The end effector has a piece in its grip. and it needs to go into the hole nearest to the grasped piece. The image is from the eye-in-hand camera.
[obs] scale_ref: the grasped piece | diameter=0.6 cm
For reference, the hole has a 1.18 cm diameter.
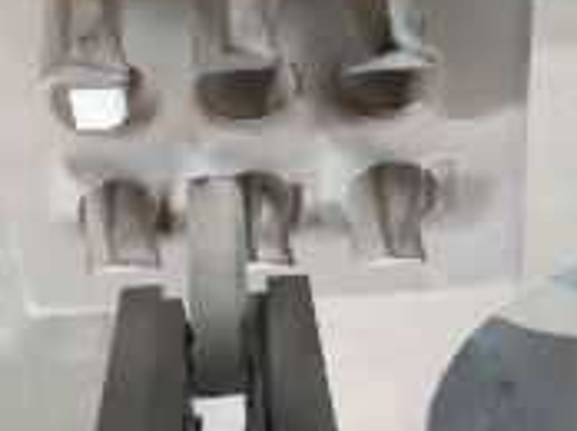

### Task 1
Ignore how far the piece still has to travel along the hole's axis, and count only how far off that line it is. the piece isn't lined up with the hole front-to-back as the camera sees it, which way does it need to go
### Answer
forward, toward the camera
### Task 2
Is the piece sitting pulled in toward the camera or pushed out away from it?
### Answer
Pushed out away from the camera, 2 mm.
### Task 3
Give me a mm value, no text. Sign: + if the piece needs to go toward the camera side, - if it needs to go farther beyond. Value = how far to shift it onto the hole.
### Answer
2
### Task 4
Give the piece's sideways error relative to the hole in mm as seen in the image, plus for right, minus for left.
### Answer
-4 mm
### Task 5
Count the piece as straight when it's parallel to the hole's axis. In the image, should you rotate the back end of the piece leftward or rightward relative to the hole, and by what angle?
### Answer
Leftward, 2°
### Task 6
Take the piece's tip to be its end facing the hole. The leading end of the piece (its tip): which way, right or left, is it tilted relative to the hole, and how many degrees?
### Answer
Left, 2°
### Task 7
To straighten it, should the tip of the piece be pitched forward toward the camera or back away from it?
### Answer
The tip should be pitched back away from the camera.
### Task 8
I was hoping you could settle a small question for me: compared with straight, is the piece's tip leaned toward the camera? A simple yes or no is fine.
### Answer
Yes
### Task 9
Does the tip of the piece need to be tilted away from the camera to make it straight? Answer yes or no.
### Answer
yes
